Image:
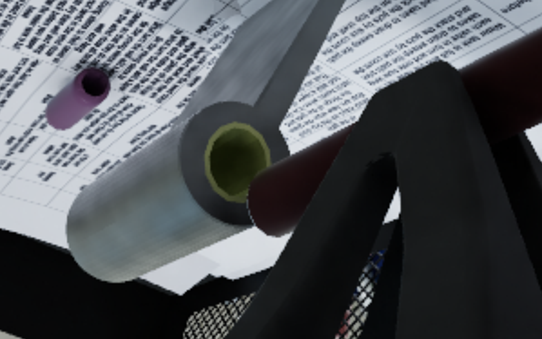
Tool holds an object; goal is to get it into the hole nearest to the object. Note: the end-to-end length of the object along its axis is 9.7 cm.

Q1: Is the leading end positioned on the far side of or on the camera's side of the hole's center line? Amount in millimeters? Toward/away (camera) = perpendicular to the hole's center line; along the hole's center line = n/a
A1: camera's side, 3 mm
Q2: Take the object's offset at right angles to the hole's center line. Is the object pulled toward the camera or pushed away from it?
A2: pulled
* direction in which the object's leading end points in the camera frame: [-0.70, 0.44, 0.56]
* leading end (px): (267, 205)
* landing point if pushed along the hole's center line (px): (246, 214)
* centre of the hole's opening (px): (238, 161)
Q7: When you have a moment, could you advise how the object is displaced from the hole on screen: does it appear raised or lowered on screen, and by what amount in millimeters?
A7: Lowered, 9 mm
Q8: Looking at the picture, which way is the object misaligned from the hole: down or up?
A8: Down
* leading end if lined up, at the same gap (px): (259, 150)
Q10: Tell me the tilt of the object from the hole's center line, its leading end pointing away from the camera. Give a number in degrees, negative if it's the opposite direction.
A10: -9.3
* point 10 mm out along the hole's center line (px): (267, 145)
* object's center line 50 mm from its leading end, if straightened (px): (469, 112)
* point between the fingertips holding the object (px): (442, 98)
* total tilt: 9.3 degrees
